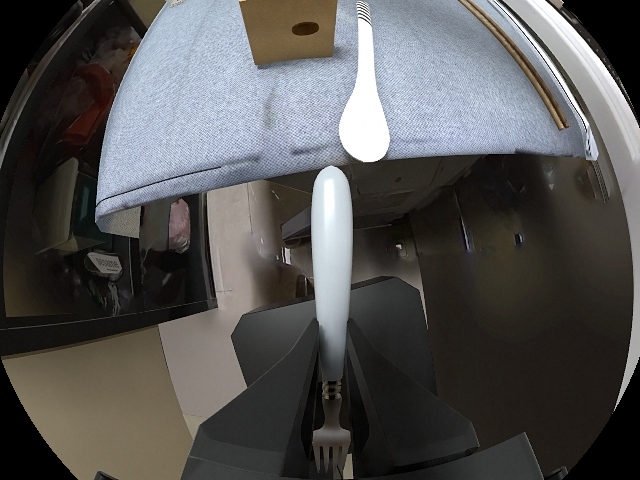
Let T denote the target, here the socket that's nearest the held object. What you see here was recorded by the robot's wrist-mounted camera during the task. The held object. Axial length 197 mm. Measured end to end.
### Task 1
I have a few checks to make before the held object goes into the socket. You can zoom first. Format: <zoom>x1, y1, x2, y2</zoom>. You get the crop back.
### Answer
<zoom>150, 0, 490, 340</zoom>
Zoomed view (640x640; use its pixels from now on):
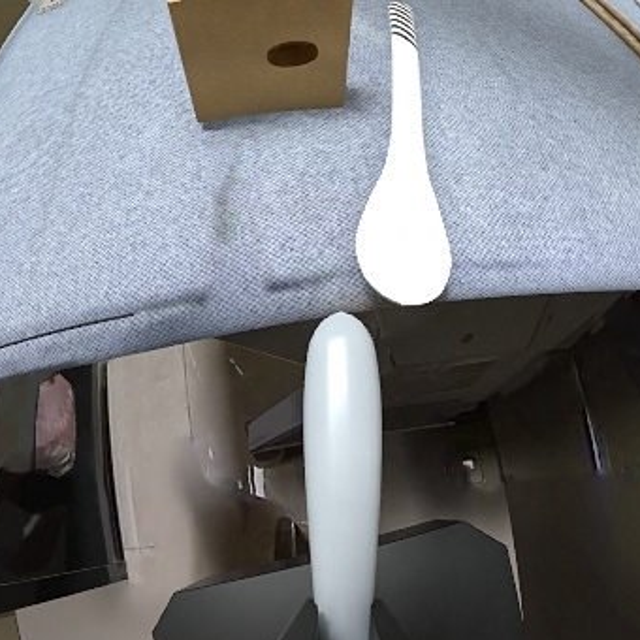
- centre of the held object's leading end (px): (340, 312)
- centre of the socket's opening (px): (292, 54)
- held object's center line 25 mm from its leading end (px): (342, 421)
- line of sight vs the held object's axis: 75°
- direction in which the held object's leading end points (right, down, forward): [-0.01, -1.00, -0.05]
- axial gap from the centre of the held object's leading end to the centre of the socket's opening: 96.9 mm
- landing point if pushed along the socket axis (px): (297, 74)
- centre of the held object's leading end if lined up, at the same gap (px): (336, 293)
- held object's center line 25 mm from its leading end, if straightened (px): (357, 418)

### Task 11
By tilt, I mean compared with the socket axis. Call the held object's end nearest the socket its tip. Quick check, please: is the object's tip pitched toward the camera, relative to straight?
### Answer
Yes

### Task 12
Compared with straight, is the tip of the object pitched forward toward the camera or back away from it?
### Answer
The tip is pitched forward toward the camera.

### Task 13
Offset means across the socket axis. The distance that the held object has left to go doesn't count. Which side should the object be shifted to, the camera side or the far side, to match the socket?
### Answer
The camera side, 9.1 mm.

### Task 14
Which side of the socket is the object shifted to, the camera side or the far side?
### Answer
The far side, 9.1 mm.

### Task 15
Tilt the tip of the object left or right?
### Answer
Left
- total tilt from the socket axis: 13°
